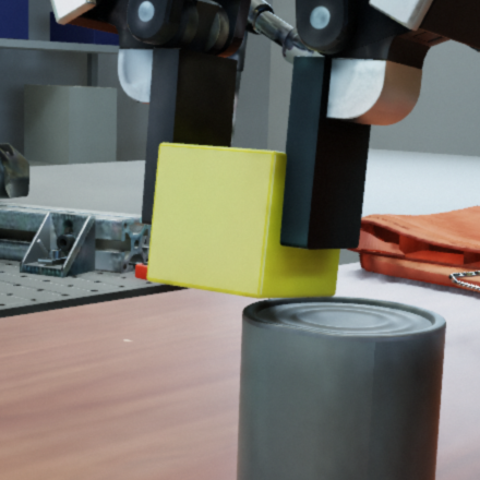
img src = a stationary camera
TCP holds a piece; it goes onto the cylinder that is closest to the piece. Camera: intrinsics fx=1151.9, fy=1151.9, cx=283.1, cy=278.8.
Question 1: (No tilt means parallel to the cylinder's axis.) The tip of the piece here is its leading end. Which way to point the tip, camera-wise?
Away from the camera.

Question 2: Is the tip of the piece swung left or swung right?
It's swung left.

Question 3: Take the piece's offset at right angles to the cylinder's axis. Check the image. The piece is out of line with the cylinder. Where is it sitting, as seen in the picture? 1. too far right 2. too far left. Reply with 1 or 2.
2
